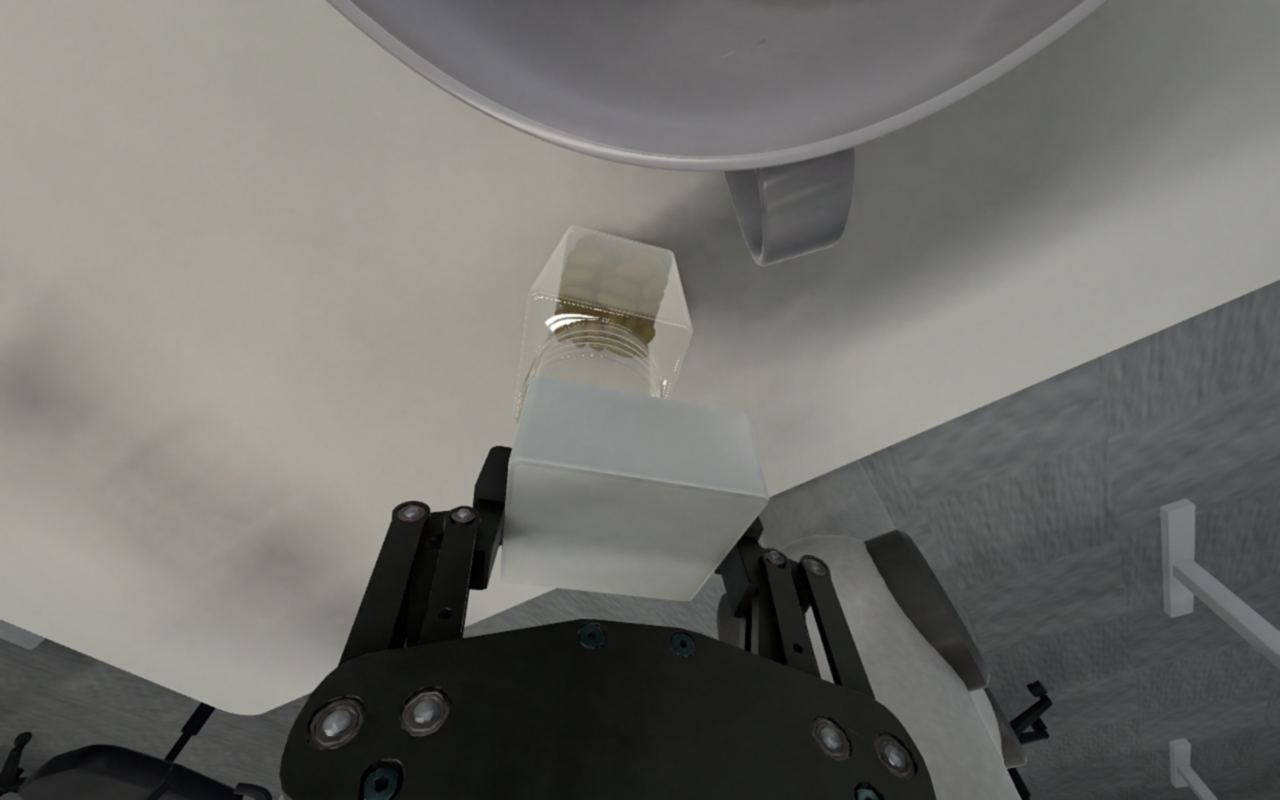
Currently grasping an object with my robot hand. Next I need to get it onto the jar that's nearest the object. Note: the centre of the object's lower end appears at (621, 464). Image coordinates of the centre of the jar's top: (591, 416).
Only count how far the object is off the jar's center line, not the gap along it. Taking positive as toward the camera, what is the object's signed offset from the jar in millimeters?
-2.5 mm

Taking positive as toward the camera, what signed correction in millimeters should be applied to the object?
+2.5 mm

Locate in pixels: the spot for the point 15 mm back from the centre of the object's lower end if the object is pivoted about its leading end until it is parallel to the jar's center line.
(619, 501)

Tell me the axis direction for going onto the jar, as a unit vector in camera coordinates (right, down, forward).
[0.00, -0.54, 0.84]

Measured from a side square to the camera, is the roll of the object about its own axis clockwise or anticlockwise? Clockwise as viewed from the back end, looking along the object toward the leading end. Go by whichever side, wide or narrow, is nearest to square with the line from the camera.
clockwise

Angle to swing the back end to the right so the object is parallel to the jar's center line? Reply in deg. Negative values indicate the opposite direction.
-1

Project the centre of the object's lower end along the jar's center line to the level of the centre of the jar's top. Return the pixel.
(623, 426)

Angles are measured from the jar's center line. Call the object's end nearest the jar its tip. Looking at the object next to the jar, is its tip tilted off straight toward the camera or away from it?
Its tip is tilted off toward the camera.

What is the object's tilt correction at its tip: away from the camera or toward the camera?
The tip needs 11° away from the camera.

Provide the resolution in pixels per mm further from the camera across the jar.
2.5

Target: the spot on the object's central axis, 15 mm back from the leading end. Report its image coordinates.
(620, 508)

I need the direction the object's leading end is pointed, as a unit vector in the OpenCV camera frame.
[0.00, -0.69, 0.72]
